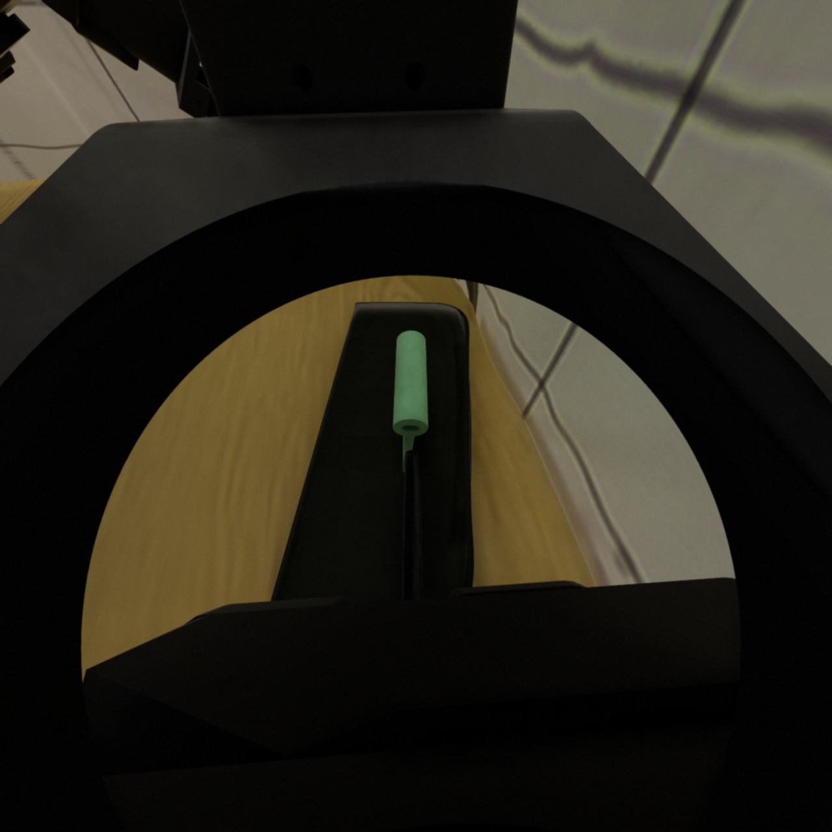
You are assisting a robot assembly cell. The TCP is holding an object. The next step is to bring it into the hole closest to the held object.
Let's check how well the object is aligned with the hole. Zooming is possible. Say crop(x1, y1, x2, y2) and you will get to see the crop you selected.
crop(320, 390, 490, 560)
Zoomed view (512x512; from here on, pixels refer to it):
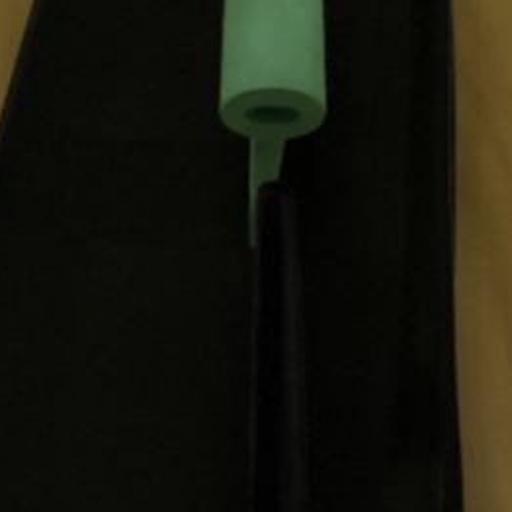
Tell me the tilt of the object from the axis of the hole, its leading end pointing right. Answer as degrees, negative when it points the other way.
0
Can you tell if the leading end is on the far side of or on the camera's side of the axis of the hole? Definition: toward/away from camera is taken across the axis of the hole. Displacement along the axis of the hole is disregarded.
Far side
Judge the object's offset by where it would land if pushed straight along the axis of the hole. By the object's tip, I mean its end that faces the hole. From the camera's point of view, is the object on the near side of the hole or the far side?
The far side.
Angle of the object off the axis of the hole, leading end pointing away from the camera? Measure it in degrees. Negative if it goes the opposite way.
-15
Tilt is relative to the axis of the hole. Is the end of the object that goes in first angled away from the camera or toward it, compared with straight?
toward
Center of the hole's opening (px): (272, 115)
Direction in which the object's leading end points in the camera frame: [-0.01, -0.95, 0.30]
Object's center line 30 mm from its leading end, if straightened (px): (273, 438)
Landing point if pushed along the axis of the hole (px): (275, 121)
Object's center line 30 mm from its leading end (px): (274, 442)
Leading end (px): (274, 181)
